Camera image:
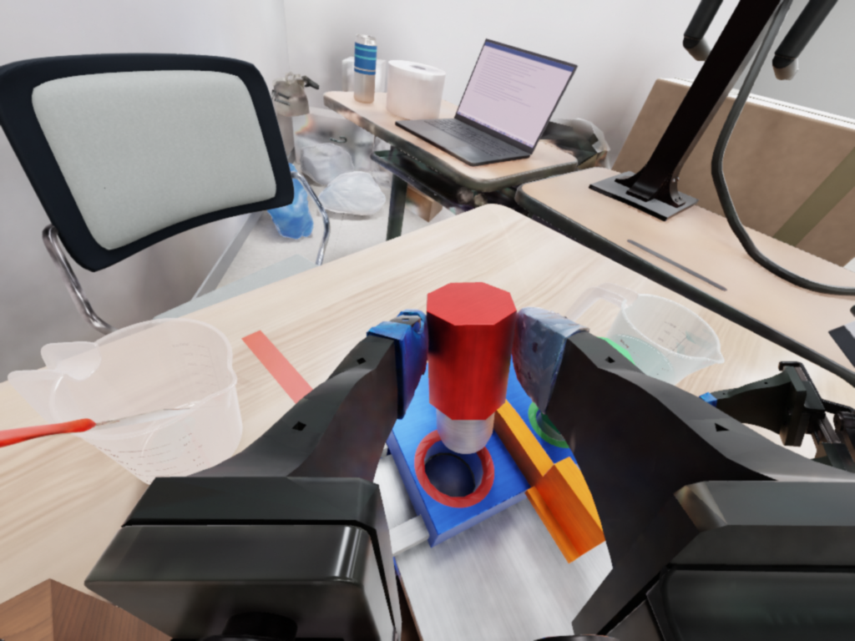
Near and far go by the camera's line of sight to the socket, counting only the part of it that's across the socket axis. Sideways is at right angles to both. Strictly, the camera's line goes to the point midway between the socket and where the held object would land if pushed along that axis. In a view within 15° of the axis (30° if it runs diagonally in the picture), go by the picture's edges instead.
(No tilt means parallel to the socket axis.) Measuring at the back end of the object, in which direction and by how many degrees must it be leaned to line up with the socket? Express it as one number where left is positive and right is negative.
-14°
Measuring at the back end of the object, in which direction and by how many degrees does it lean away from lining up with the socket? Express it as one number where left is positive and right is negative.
+14°
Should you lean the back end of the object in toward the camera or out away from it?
toward
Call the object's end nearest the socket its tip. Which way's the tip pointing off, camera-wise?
Toward the camera.
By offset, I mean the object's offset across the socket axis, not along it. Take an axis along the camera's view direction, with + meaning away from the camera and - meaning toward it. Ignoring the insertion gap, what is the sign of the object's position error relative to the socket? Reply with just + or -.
+
